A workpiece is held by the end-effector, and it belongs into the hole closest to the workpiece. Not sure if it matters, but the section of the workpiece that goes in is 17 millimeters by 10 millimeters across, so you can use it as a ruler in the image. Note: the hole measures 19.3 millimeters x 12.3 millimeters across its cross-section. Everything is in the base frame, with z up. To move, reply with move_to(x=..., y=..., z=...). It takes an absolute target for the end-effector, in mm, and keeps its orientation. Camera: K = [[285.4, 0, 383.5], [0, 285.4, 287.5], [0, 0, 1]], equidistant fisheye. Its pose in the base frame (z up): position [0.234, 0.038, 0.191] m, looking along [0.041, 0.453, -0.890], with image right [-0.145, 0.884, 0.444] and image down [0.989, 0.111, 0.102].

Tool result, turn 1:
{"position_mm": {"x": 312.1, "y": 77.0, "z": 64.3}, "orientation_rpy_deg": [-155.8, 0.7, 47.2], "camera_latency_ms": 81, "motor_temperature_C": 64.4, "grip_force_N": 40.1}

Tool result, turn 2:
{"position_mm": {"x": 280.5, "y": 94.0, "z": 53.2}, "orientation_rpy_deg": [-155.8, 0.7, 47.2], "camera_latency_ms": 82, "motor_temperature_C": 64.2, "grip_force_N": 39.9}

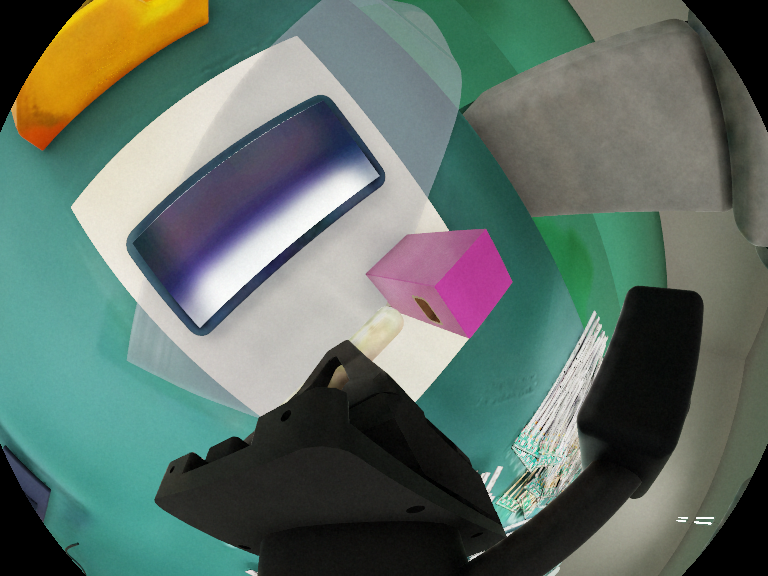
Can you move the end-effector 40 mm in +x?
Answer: move_to(x=320.5, y=94.0, z=53.2)
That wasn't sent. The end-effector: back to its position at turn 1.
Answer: move_to(x=312.1, y=77.0, z=64.3)
